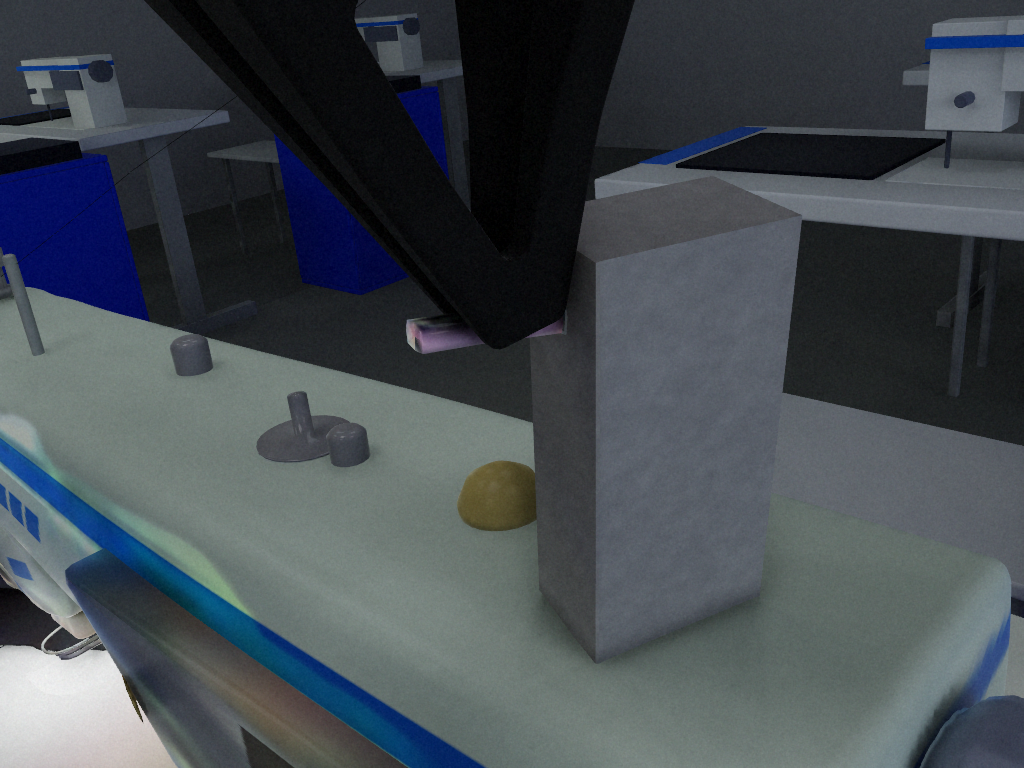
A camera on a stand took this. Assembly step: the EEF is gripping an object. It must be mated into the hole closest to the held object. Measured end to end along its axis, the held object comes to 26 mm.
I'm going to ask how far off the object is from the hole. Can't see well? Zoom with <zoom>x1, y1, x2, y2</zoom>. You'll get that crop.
<zoom>390, 220, 620, 450</zoom>
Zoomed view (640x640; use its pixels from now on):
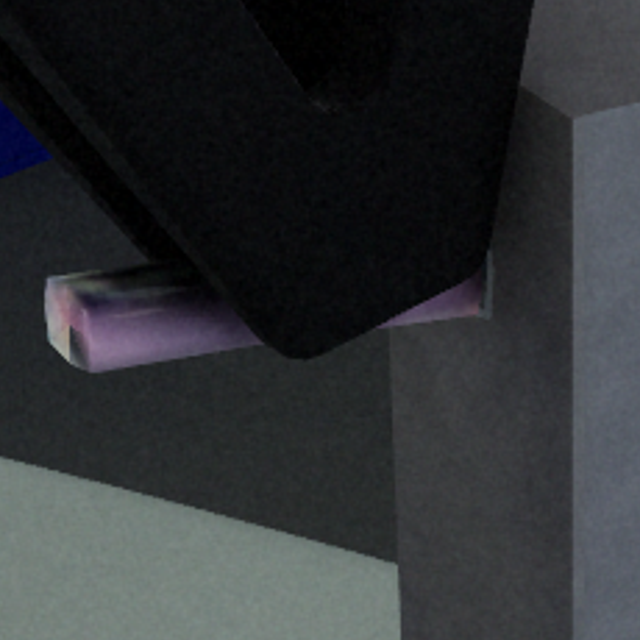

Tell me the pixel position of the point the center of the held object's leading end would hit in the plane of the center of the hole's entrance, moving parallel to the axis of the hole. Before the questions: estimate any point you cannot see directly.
(472, 265)

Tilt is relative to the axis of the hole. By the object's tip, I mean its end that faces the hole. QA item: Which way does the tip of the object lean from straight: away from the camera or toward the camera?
The tip leans 3° away from the camera.

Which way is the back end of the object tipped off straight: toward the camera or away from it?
The back end is tipped toward the camera.

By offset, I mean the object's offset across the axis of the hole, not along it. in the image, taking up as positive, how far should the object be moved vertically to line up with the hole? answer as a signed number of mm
+1.6 mm

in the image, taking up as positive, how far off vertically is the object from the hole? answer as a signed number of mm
-1.6 mm

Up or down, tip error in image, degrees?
Down 5°

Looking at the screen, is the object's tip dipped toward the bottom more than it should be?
Yes

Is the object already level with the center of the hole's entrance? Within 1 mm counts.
yes

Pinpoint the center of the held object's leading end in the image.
(458, 268)

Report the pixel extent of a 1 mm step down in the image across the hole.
15.7

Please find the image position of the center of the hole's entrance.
(448, 245)

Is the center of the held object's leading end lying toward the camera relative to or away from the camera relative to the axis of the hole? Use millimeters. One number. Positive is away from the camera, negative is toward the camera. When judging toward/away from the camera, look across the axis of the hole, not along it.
-2.9

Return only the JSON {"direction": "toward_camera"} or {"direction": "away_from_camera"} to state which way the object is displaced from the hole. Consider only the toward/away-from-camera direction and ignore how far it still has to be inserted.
{"direction": "toward_camera"}

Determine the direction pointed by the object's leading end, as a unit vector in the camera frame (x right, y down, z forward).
[0.90, -0.16, 0.40]

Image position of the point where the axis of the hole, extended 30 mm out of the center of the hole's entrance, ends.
(0, 353)
